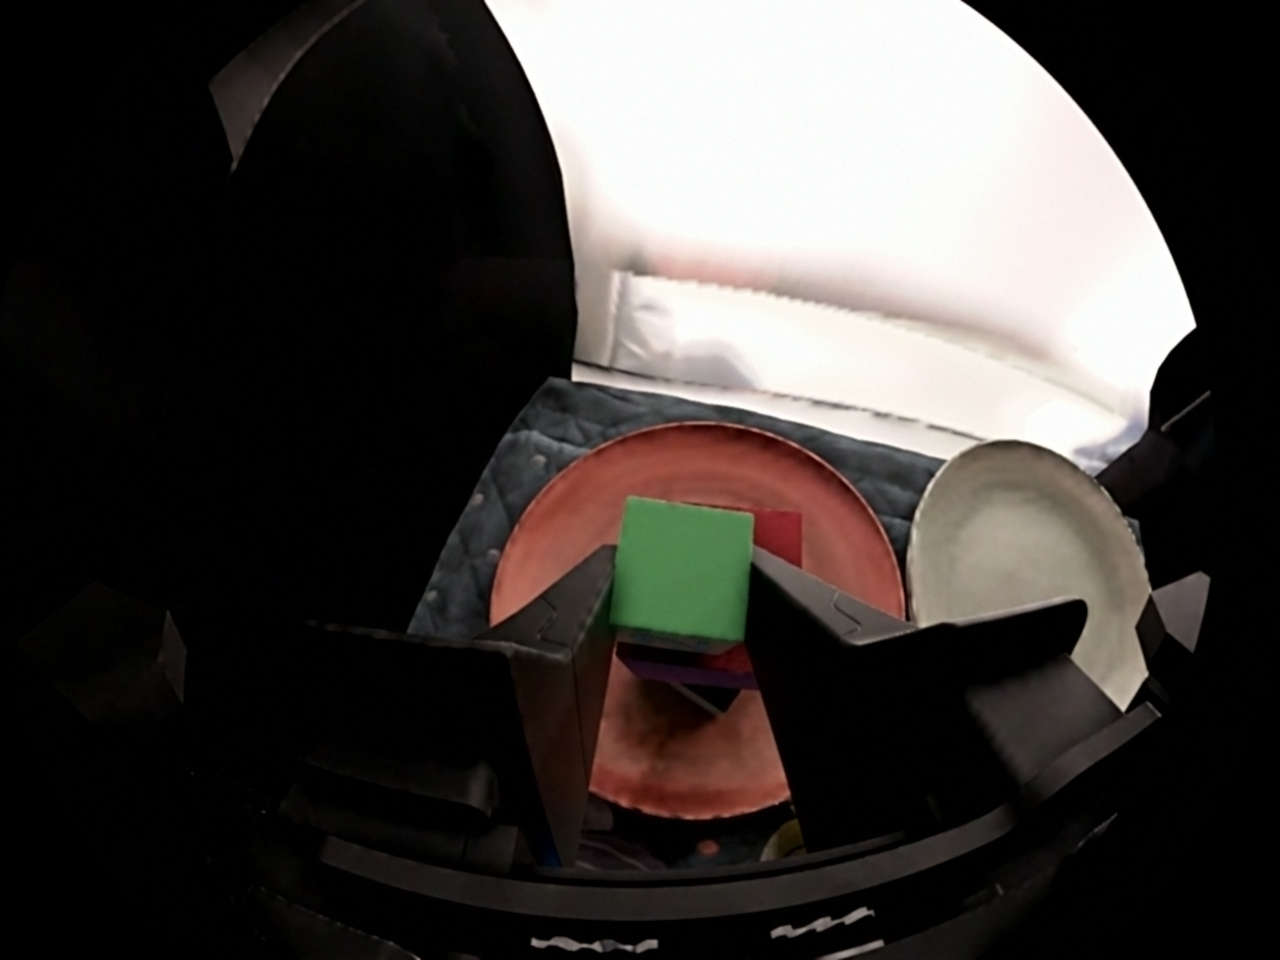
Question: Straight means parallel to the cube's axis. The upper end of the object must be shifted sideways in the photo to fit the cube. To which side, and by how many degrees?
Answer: Left, 6.8°
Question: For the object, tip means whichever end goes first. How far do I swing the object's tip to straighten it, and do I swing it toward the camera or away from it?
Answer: 3.5°, toward the camera
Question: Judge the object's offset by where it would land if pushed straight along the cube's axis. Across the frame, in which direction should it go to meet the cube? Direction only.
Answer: right
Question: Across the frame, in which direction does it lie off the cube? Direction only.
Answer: left
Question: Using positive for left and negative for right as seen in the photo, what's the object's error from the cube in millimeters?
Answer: +11.8 mm
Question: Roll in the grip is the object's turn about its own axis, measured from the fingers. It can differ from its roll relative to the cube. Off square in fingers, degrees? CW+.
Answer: +9.1°
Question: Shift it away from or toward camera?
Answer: Away
